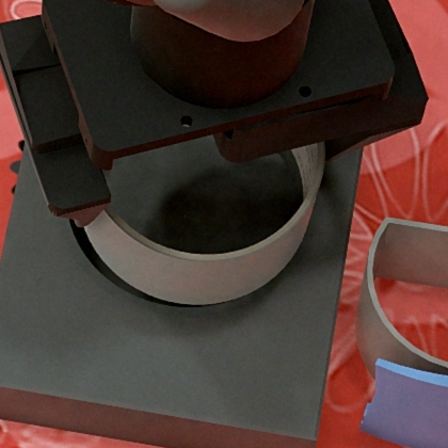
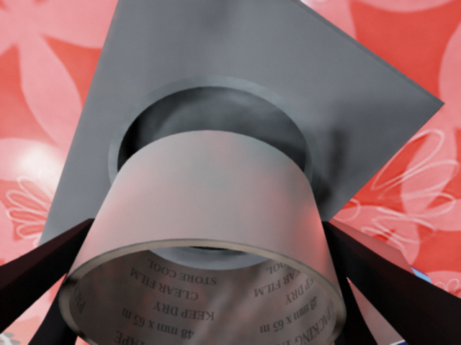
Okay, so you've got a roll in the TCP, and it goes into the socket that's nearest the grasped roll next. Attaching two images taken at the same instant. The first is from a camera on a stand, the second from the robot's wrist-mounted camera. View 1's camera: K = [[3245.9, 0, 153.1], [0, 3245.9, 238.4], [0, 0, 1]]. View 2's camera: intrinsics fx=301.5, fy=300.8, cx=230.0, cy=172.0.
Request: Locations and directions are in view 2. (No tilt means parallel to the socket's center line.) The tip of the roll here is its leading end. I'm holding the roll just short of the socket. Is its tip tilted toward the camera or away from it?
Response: Toward the camera.
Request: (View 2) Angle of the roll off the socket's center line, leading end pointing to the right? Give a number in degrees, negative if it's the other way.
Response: 0.3
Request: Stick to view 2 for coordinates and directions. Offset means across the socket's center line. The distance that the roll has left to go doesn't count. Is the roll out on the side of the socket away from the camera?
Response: Yes
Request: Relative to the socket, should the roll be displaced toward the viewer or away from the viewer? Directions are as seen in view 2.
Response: Toward the viewer
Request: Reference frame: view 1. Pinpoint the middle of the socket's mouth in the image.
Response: [186, 198]
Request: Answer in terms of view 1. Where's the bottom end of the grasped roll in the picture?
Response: [194, 193]
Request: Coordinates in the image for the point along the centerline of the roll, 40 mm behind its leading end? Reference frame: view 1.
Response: [203, 152]
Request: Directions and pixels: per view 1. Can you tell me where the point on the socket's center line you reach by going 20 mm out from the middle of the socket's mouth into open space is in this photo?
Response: [189, 172]
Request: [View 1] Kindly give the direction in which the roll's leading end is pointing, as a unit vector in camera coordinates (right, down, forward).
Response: [-0.06, 0.34, 0.94]
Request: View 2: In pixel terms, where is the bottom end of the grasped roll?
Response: [213, 216]
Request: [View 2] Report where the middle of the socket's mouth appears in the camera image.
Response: [215, 182]
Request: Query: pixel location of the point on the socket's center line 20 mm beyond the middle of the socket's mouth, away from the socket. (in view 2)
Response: [212, 210]
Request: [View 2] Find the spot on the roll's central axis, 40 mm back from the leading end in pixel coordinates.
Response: [205, 310]
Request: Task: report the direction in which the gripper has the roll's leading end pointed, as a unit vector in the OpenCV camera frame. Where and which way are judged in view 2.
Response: [0.02, -0.62, 0.78]
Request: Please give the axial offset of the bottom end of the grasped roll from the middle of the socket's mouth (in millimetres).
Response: 15.8 mm
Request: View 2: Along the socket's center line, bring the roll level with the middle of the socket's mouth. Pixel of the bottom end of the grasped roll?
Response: [215, 193]
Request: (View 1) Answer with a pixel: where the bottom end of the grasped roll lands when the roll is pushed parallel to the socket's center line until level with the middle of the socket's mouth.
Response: [192, 213]
